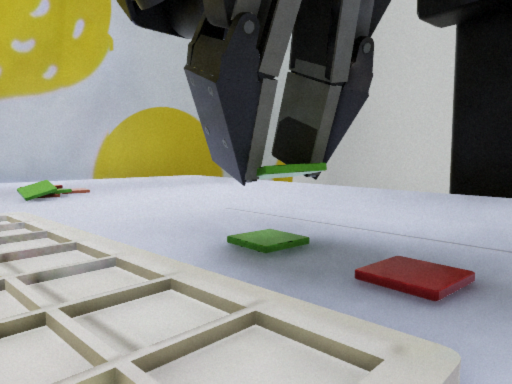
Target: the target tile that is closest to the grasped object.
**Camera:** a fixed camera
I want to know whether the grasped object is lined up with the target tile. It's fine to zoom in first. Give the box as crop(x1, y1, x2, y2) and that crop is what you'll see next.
crop(190, 130, 380, 320)
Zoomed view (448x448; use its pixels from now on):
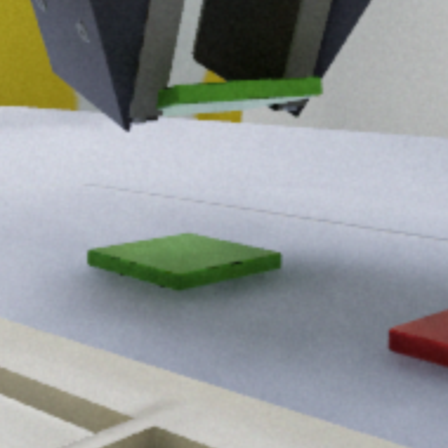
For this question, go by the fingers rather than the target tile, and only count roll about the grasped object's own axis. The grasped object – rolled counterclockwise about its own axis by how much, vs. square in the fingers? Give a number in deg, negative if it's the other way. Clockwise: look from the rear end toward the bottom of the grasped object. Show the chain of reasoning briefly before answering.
Across its bottom, its midline runs from [145, 112] to [283, 103]
Square in the fingers, that would run from [151, 111] to [275, 104]
So it's rolled about 10° clockwise
Answer: -10
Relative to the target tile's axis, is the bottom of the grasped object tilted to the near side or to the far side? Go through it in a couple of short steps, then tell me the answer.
If it were straight, the grasped object would be seen about 87° from end-on
It's seen about 93° from end-on
Its rear end leans 93 - 87 = 6° to the far side, so its bottom points to the near side
Answer: Near side
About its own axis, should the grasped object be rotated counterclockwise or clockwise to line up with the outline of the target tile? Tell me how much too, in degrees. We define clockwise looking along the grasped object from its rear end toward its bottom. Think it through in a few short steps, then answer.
Across its bottom, its midline runs from [145, 112] to [283, 103]
Matched to the target tile, that would run from [157, 110] to [269, 105]
So it's rolled about 17° clockwise
Answer: Counterclockwise, 17 degrees
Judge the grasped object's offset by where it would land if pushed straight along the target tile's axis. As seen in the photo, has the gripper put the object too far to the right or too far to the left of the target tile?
It has put it too far to the right.
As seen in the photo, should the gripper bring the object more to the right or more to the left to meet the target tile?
It should bring it more to the left.
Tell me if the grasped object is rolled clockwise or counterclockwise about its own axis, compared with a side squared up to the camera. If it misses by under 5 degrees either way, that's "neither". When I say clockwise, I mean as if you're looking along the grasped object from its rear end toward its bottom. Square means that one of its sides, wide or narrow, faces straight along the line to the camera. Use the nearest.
Counterclockwise
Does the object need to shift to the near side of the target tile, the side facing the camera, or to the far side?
far
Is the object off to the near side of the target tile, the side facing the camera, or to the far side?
near
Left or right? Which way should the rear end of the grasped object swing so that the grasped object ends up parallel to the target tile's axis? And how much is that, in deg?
Right, 6 degrees
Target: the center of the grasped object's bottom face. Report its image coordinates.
[216, 107]
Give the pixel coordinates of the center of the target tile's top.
[183, 250]
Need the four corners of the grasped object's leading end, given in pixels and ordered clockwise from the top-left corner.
[116, 119], [178, 104], [325, 94], [246, 110]
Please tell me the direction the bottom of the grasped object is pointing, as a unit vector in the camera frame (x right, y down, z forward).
[0.10, 1.00, -0.02]
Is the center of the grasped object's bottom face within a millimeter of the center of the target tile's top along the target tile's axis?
No
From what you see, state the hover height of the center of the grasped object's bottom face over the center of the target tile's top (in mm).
26.9 mm
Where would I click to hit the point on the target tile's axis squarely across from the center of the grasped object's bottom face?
[183, 103]
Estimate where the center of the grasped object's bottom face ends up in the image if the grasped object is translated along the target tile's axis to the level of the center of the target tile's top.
[215, 267]
